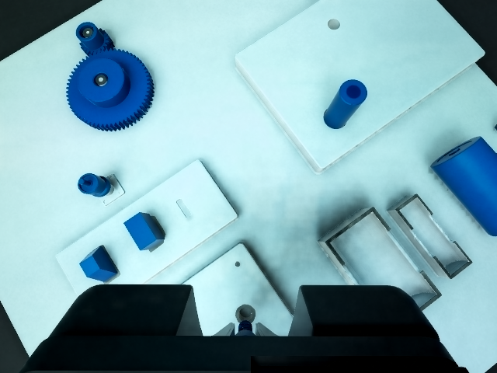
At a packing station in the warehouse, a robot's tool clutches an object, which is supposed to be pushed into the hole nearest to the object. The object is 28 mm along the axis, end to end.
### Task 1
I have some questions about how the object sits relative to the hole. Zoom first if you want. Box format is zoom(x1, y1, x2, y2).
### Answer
zoom(200, 260, 300, 360)
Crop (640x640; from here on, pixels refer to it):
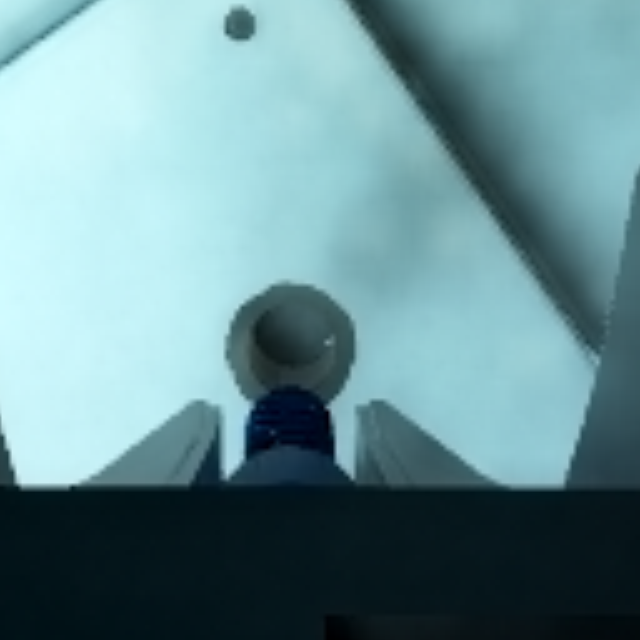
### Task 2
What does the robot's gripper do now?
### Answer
Swing the object's back end 3 deg toward the viewer, pivoting on its leading end. Shift the object 0.5 mm to the left and 3.8 mm toward the viewer. Then slide it straight in.
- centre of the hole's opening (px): (291, 349)
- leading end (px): (289, 430)
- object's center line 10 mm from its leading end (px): (287, 474)
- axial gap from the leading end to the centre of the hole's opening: 12.3 mm
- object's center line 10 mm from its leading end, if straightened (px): (285, 468)
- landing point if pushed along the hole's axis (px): (292, 390)
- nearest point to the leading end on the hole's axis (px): (287, 387)
